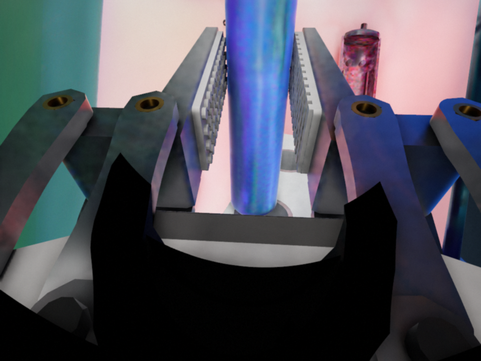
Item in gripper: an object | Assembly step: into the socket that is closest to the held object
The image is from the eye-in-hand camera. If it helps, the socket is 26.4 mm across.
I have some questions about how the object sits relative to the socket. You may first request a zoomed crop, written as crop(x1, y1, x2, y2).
crop(170, 50, 410, 290)
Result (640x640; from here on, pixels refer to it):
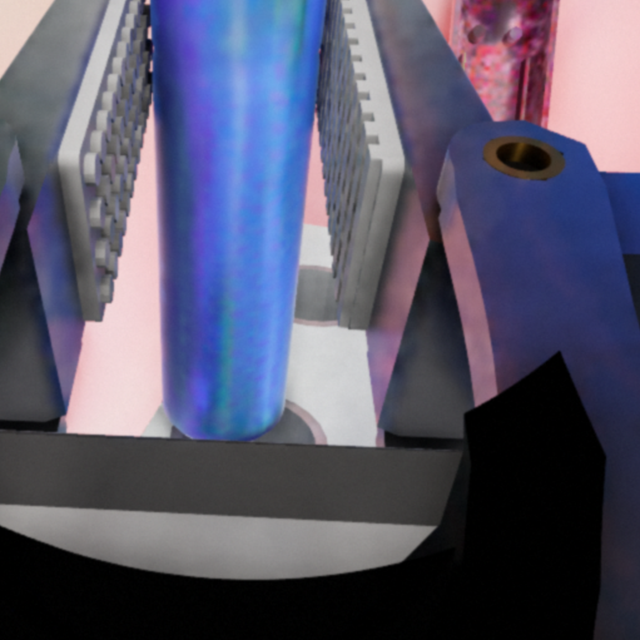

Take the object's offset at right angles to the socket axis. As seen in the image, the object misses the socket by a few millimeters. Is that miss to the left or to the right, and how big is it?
To the left, 5.5 mm

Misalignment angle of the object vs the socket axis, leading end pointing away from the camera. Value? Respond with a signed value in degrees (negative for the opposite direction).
+2

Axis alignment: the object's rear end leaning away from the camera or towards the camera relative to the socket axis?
towards

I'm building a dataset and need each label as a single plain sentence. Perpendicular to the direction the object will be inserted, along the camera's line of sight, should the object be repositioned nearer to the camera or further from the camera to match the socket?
It should be repositioned nearer to the camera.

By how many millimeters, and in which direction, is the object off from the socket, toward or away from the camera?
6.4 mm away from the camera
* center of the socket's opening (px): [248, 439]
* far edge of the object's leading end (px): [226, 371]
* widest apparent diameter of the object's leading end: 117 px
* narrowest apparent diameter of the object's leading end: 78 px
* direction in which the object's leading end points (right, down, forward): [0.00, 0.79, 0.61]
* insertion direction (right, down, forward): [-0.01, 0.82, 0.58]
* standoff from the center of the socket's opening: 0.22 cm
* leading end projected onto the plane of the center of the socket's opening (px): [222, 416]
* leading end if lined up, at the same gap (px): [249, 431]
